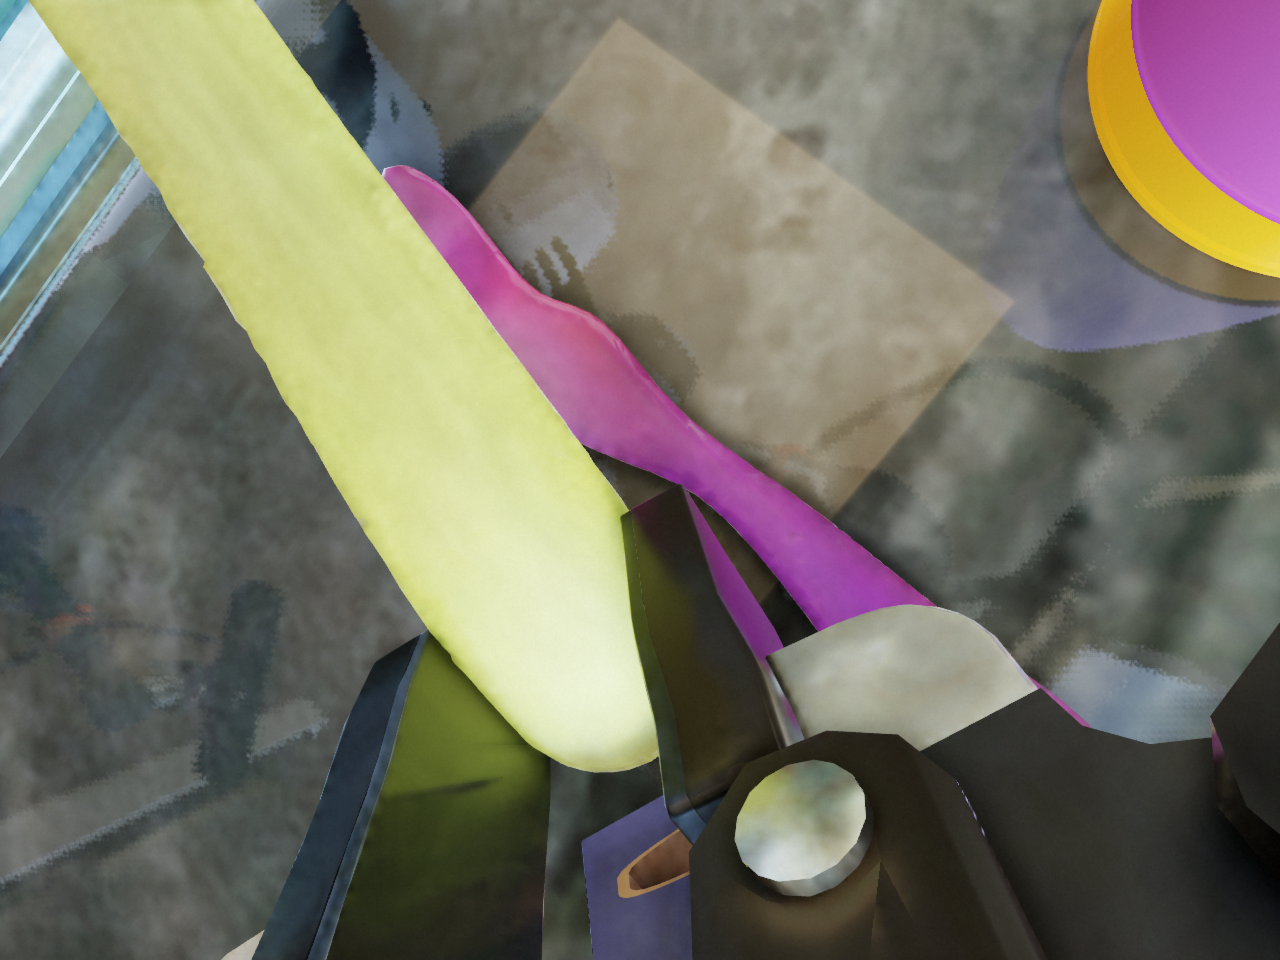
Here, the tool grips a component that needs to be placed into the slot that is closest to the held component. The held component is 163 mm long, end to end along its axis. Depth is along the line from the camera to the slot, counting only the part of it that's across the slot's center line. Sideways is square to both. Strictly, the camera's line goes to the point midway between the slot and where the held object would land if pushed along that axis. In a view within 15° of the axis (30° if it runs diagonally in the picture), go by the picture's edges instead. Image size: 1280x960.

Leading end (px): (659, 751)
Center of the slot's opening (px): (721, 829)
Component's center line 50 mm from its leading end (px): (377, 362)
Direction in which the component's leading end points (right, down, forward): [0.49, 0.79, 0.36]
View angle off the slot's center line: 43°
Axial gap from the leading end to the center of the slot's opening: 10.8 mm
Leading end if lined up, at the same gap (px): (676, 767)
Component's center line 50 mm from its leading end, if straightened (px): (376, 363)
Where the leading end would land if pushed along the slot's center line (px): (704, 812)
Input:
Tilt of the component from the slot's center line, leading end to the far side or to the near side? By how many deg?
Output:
Near side, 1°
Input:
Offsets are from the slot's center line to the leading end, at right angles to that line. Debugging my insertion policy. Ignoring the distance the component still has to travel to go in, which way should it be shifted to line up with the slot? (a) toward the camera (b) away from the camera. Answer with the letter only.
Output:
a
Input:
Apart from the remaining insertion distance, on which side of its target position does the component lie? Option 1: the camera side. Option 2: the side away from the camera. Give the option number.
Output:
2
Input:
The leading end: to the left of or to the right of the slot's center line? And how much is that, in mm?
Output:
Left, 0.5 mm
